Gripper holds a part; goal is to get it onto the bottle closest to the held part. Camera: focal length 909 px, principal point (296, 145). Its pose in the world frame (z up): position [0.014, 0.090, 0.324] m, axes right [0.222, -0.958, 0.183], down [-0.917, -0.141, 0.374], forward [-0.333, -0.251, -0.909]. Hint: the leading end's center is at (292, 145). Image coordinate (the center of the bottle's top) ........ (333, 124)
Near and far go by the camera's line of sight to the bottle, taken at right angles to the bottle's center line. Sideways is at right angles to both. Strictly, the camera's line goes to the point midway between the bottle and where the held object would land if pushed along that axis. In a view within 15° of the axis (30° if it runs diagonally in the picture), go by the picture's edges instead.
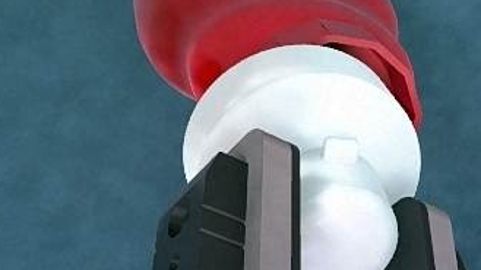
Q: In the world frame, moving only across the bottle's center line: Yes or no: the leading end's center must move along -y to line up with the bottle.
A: Yes
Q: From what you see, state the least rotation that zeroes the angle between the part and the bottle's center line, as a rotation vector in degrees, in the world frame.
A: [-4, 5, 0]
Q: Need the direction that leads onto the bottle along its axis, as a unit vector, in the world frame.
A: [0.00, 0.00, -1.00]
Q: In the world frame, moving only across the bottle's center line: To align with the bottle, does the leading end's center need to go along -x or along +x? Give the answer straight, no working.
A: +x
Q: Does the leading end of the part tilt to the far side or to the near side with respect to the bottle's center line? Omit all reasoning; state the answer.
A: Near side
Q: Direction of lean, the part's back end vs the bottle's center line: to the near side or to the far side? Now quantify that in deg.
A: Far side, 7°
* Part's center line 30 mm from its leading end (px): (333, 231)
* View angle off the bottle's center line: 25°
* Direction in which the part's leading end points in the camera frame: [-0.23, -0.46, 0.86]
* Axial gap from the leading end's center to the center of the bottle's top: 4.1 mm
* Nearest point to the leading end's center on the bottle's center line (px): (337, 132)
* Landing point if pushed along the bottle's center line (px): (288, 138)
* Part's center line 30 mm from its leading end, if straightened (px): (325, 215)
